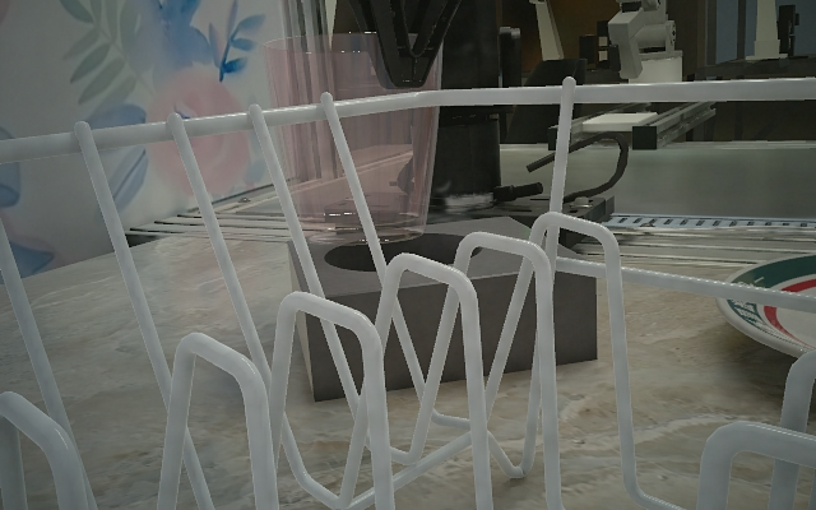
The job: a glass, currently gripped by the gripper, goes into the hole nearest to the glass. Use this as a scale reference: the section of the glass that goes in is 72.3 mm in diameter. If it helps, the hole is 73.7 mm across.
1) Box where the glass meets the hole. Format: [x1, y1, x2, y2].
[140, 60, 560, 480]
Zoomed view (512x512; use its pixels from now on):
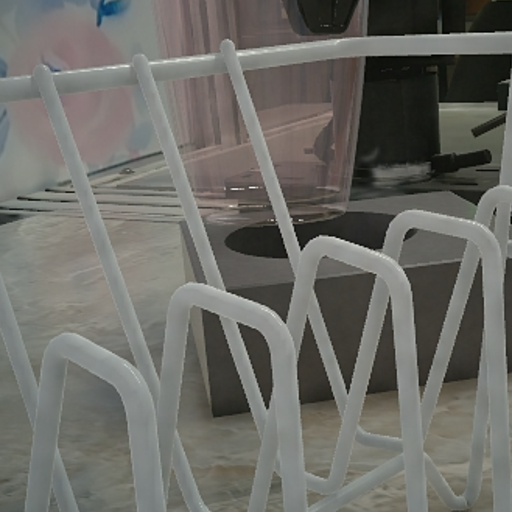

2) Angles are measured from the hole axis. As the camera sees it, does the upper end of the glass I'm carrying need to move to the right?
No

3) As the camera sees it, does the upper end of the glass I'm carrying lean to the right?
Yes

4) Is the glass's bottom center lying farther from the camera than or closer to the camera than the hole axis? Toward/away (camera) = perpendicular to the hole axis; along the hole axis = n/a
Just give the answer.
Farther

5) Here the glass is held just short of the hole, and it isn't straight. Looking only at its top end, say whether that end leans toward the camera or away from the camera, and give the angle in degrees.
Away from the camera, 5°
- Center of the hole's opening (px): [321, 232]
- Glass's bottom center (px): [270, 215]
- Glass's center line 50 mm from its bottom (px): [264, 88]
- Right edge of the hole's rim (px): [417, 225]
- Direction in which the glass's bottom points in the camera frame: [0.04, 0.99, 0.16]
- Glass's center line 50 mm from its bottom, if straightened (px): [259, 88]
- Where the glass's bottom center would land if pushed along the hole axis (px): [271, 226]
